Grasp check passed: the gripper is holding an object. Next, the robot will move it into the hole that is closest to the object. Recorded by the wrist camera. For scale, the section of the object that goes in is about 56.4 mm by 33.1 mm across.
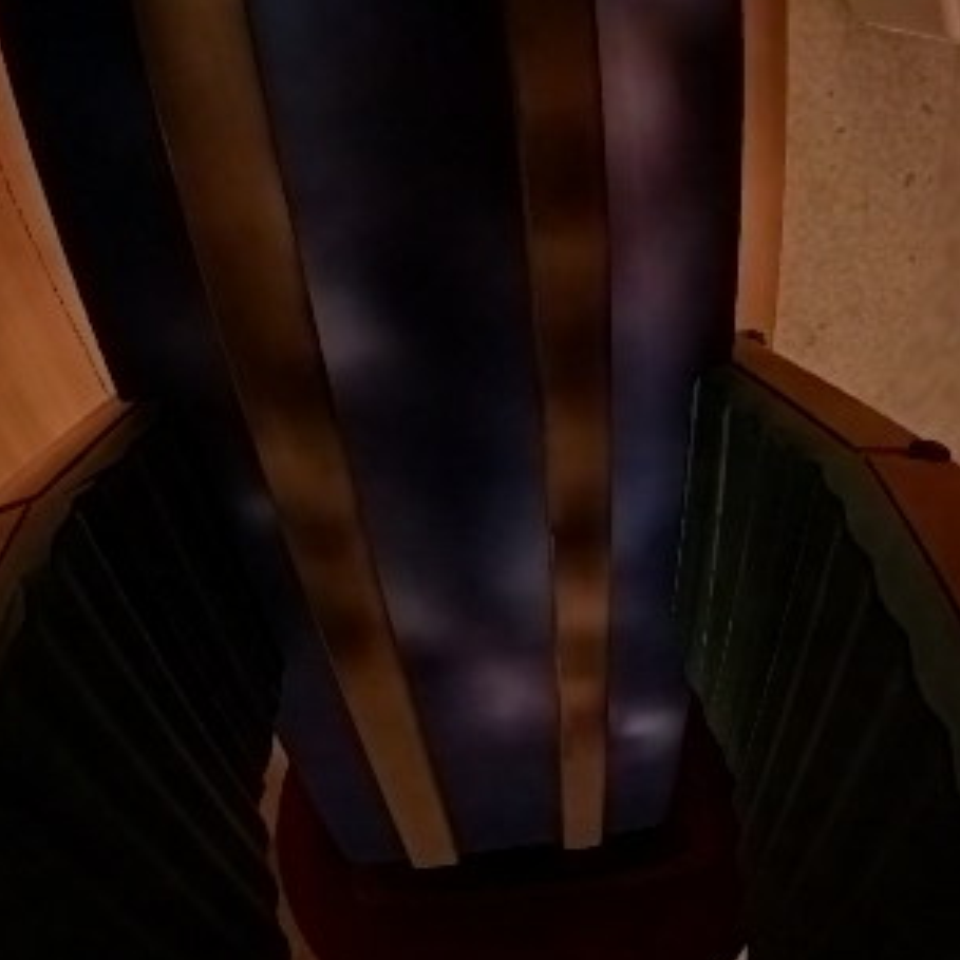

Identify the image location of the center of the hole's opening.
[526, 796]

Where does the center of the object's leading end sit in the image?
[499, 780]

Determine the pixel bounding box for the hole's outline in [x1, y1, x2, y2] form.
[376, 700, 695, 897]

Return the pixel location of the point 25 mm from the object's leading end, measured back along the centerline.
[485, 695]

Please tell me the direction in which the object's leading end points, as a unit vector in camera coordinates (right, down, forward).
[0.11, 0.71, 0.70]

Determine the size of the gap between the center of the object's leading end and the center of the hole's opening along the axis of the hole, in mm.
9

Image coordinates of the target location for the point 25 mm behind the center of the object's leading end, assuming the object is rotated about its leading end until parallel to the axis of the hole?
[484, 706]

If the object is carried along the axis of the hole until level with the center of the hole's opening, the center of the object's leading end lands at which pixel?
[503, 801]

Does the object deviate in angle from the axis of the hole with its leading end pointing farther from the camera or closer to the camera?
closer

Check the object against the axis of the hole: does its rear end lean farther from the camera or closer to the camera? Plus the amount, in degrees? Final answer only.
5° farther

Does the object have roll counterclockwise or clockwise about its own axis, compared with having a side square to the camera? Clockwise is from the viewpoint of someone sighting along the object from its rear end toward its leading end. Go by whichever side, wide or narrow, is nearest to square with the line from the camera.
clockwise
